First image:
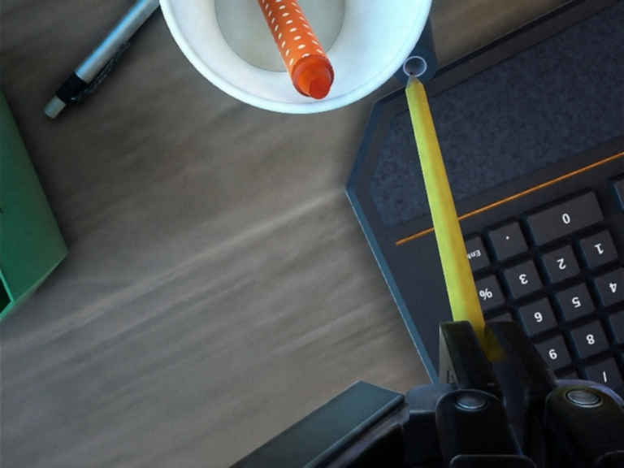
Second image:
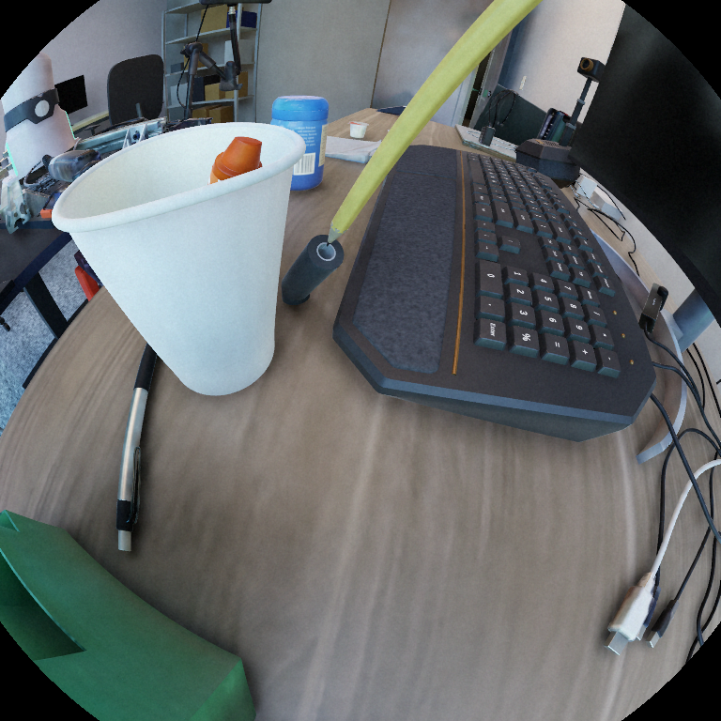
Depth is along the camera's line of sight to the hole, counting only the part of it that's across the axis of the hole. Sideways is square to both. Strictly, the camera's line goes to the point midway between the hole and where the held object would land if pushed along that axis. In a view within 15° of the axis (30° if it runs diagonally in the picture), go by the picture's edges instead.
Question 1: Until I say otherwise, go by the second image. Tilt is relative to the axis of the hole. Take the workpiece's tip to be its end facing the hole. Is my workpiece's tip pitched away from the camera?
No.

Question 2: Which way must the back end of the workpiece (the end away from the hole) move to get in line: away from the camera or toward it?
Toward it

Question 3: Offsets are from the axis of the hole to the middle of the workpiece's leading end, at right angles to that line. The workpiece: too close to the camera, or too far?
Too close

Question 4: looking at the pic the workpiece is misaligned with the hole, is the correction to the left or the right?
to the right

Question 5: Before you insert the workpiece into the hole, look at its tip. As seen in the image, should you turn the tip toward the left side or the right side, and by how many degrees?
The left side, 6.3 degrees
